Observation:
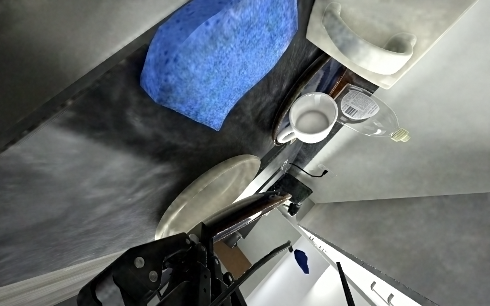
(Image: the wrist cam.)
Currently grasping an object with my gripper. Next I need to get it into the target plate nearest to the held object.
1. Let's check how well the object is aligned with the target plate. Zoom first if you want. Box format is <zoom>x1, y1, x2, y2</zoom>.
<zoom>110, 126, 290, 306</zoom>
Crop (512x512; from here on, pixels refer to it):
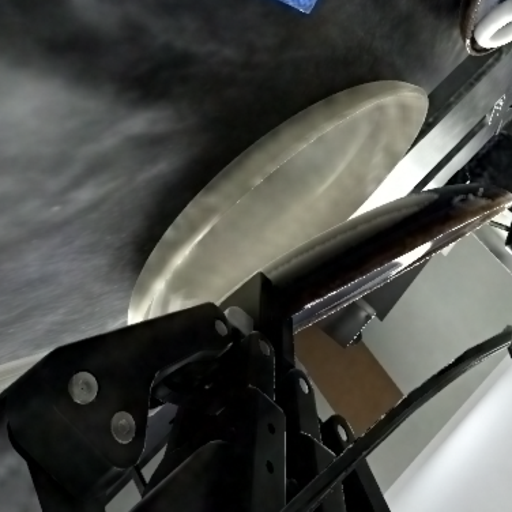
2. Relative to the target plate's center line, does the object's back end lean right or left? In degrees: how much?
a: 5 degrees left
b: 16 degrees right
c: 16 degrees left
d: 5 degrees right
c
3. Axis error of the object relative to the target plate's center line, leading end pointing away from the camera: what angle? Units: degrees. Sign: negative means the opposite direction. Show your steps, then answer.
If it were straight, the object would be seen about 82° from end-on
It's seen about 82° from end-on
Its back end leans 82 - 82 = 0°
So: 0
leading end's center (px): (341, 249)
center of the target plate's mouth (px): (310, 215)
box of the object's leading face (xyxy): [210, 185, 450, 313]
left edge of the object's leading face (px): (218, 314)
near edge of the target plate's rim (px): (273, 171)
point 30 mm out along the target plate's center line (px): (339, 251)
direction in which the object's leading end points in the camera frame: [-0.45, -0.78, 0.43]
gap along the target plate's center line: 30.2 mm
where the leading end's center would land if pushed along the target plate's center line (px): (312, 214)
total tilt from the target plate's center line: 16 degrees
